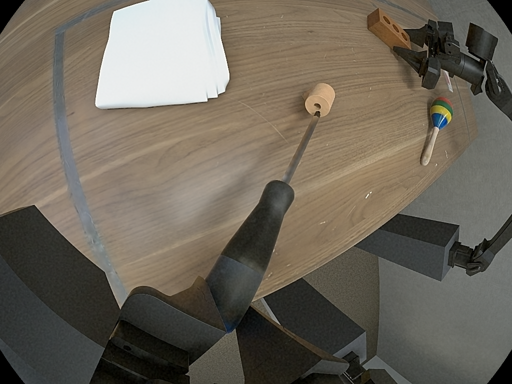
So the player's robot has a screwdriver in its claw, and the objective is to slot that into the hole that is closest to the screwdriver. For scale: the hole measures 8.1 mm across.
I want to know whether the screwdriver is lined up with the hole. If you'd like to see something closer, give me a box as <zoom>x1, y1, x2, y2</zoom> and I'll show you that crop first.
<zoom>260, 70, 360, 170</zoom>
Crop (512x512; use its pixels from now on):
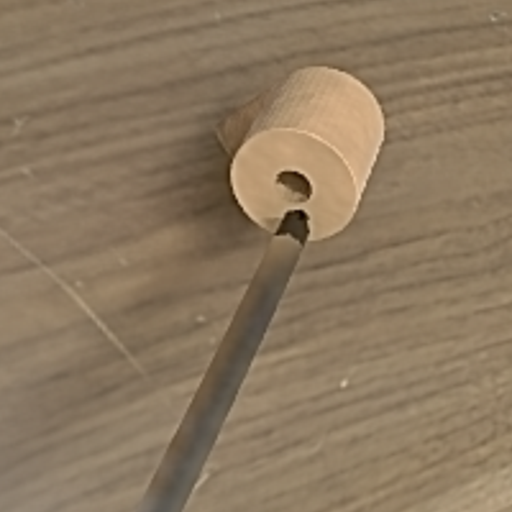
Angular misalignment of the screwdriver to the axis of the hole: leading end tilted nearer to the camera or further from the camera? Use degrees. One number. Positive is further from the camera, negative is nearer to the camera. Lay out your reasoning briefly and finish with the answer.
If it were straight, the screwdriver would be seen about 35° from end-on
It's seen about 35° from end-on
Its rear end leans 35 - 35 = 0°
Answer: 0
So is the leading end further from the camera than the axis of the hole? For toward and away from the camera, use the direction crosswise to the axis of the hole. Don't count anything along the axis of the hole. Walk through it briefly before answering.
Leading end at [301, 213], hole at [293, 186]
Gap along the axis ≈ 0.9 mm
Pushed straight in, it lands at [302, 211]
Its miss has a component of 17.5 px further from the camera
Scale that way ≈ 3.79 px/mm
Offset = 17.5 / 3.79 = 4.6 mm
Answer: yes
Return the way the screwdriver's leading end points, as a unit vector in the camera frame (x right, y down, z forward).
[0.44, -0.77, 0.46]
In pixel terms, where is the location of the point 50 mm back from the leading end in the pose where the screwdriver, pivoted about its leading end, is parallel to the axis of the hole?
[234, 356]
